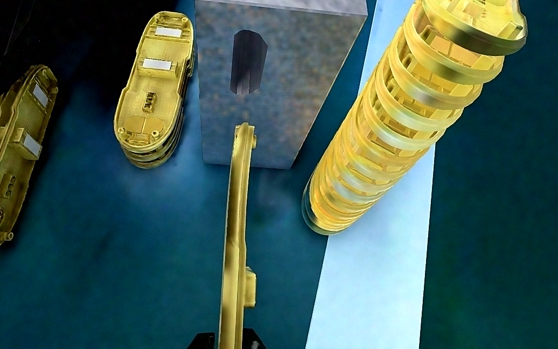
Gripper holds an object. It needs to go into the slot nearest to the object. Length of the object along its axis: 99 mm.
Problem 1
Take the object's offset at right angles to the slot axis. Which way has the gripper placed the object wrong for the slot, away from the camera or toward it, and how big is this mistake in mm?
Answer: Toward the camera, 3.1 mm.
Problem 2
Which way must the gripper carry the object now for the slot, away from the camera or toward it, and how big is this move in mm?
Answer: Away from the camera, 3.1 mm.
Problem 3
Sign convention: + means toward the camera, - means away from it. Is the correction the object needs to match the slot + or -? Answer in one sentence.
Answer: The correction is -.
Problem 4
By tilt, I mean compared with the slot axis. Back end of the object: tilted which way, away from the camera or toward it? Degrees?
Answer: Away from the camera, 12°
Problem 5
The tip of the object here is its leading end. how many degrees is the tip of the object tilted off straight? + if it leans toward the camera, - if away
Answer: +12°
